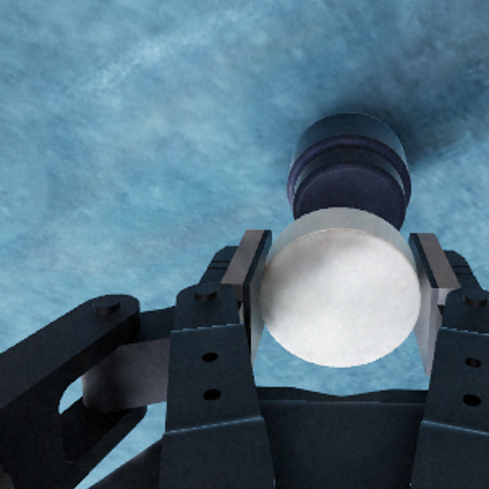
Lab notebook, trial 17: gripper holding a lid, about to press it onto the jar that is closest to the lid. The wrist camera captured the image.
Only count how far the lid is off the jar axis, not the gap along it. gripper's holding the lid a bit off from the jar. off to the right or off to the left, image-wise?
to the left

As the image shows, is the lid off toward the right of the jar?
No

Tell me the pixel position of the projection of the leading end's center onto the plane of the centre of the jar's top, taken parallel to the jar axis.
[340, 224]

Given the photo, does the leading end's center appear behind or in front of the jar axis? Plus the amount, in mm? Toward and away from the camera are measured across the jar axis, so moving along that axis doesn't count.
behind, 3.8 mm

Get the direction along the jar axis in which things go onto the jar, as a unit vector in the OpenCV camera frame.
[0.01, -0.47, 0.88]

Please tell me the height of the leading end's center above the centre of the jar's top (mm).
23.3 mm

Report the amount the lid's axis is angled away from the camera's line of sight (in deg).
32°

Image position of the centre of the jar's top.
[349, 213]

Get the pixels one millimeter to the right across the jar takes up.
3.3

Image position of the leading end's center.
[340, 274]

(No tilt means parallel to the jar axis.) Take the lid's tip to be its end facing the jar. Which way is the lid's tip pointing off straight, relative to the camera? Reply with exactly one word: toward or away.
away

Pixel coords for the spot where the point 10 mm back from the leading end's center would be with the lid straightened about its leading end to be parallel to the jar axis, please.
[340, 301]

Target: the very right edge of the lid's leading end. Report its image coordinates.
[415, 274]
